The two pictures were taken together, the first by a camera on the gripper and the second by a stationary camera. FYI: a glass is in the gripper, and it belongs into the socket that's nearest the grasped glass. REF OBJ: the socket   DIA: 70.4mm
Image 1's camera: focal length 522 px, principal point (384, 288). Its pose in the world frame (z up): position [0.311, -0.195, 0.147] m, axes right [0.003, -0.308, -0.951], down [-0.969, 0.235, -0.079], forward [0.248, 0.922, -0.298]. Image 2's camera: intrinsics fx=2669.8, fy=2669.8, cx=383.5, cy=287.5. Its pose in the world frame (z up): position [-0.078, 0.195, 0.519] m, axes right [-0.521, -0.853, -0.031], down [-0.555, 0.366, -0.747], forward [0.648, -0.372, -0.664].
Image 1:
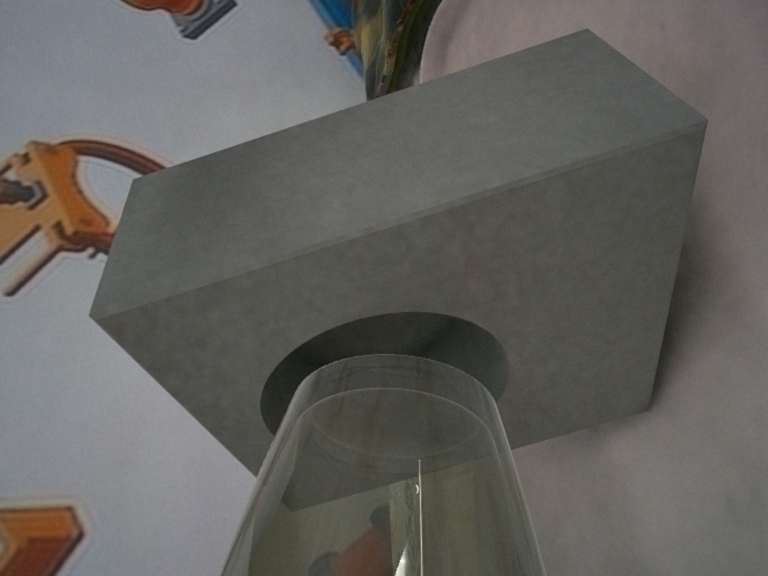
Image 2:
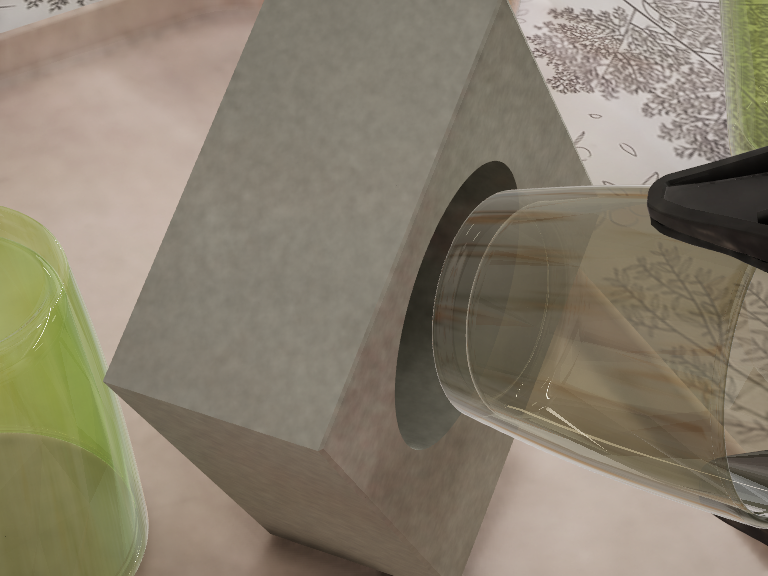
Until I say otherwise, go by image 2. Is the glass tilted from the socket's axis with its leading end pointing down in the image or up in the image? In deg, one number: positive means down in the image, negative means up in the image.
5
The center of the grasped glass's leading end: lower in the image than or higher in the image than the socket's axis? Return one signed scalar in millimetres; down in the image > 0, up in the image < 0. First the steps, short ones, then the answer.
Leading end at (492, 303), socket at (459, 306)
Gap along the axis ≈ 7.0 mm
Pushed straight in, it lands at (465, 295)
Its miss has a component of 11.6 px up in the image
Scale that way ≈ 4.25 px/mm
Offset = 11.6 / 4.25 = 2.7 mm
Final answer: -2.7
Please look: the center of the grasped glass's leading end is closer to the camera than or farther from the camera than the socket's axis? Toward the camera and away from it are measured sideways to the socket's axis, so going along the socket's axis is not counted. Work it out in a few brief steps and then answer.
Image 2: leading end at (492, 303), socket at (459, 306)
Image 1: leading end at (394, 412), socket at (388, 398)
Let g be the gap along the axis, d the offset away from image 2's camera, and s the offset downward in image 2
s ≈ -2.7 mm
In image 2 it looks 7.3 mm out along the axis: 0.95 g + 0.32 d = 7.3
In image 1 it looks 1.0 mm across the axis (right is positive): 0.92 d + 0.39 s = 1.0
Solving: g = 6.9 mm, d = 2.2 mm
Final answer: Farther
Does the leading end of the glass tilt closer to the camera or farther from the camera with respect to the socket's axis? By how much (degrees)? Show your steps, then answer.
If it were straight, the glass would be seen about 72° from end-on
It's seen about 60° from end-on
Its tail end leans 72 - 60 = 12° closer to the camera, so its leading end points farther from the camera
Final answer: 12° farther
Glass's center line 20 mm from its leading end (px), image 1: (389, 485)
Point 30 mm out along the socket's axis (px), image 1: (409, 502)
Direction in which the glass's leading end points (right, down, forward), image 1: [0.07, -0.72, 0.69]
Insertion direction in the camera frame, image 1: [-0.16, -0.69, 0.71]
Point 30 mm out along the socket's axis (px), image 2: (577, 341)
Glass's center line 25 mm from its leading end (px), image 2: (585, 320)
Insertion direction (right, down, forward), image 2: [-0.90, -0.27, 0.34]
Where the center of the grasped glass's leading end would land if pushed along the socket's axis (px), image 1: (390, 391)
